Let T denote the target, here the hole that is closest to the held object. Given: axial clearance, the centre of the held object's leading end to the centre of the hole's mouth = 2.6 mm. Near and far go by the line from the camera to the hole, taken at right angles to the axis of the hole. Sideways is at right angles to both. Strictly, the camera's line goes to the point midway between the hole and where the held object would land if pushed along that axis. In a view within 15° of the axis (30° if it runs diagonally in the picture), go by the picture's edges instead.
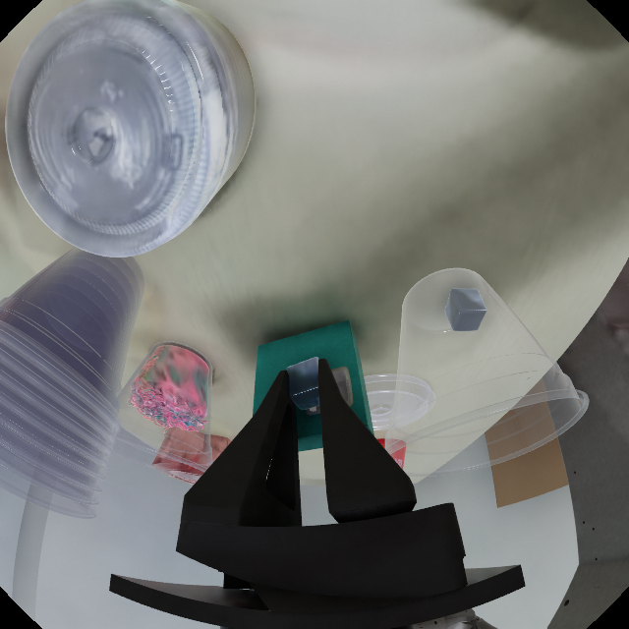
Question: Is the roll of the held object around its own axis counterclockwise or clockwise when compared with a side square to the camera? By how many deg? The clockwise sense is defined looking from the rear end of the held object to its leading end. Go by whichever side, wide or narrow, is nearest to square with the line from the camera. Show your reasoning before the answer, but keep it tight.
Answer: Across its leading end, its midline runs from (298, 396) to (332, 385)
Square to the camera, that would run from (301, 402) to (329, 380)
So it's rolled about 22° clockwise
Answer: 22° clockwise
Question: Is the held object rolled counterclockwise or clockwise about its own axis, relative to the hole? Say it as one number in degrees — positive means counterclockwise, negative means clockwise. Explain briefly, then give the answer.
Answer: Across its leading end, its midline runs from (298, 396) to (332, 385)
Matched to the hole, that would run from (298, 395) to (332, 387)
So it's rolled about 7° counterclockwise
Answer: 7
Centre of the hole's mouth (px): (327, 390)
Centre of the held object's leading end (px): (315, 391)
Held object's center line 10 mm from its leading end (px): (309, 383)
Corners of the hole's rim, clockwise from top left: (307, 378), (345, 368), (350, 403), (309, 412)
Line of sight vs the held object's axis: 31°
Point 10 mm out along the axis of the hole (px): (321, 380)
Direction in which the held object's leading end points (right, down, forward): [0.31, 0.62, 0.72]
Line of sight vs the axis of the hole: 33°
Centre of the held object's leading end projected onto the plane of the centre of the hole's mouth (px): (317, 393)
